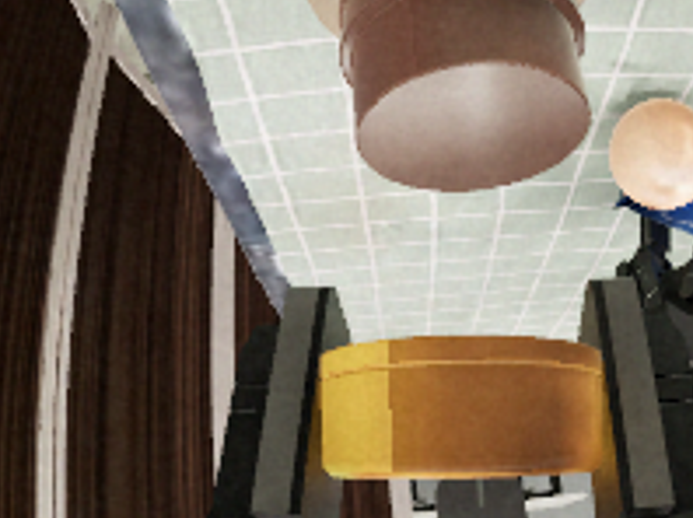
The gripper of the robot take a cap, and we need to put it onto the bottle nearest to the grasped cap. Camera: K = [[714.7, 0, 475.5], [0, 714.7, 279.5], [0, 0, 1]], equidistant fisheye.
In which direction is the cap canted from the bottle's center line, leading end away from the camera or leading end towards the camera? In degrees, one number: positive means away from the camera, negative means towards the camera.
-6.0
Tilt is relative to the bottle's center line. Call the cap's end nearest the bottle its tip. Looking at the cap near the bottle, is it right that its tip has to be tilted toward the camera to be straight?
No
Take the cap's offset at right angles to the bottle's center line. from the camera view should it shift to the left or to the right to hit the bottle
to the right
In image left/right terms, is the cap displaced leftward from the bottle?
Yes
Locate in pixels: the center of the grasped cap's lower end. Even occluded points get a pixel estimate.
[461, 360]
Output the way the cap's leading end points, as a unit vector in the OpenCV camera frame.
[-0.02, -0.96, 0.26]
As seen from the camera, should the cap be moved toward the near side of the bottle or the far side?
near
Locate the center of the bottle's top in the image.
[474, 137]
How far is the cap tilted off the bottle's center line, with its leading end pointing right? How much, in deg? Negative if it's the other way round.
+5.8
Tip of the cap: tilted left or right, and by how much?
Right by 5.8°
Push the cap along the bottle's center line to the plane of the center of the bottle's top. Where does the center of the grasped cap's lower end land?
[440, 180]
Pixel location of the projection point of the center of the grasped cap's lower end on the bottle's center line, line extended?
[501, 332]
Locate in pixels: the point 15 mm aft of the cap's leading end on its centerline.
[463, 465]
